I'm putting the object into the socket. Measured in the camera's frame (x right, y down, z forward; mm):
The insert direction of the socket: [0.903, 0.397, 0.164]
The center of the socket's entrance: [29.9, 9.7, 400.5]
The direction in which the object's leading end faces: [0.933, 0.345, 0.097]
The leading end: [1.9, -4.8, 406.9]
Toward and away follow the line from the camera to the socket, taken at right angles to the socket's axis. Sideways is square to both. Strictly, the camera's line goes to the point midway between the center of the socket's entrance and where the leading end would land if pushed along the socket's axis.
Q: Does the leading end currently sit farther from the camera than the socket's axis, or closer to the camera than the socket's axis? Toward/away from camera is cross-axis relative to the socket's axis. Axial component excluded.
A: Farther
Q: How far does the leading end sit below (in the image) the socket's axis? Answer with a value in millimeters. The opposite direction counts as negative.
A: -1.8
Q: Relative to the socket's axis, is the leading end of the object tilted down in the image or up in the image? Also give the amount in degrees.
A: Up, 3 degrees
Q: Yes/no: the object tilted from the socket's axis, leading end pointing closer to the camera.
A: Yes
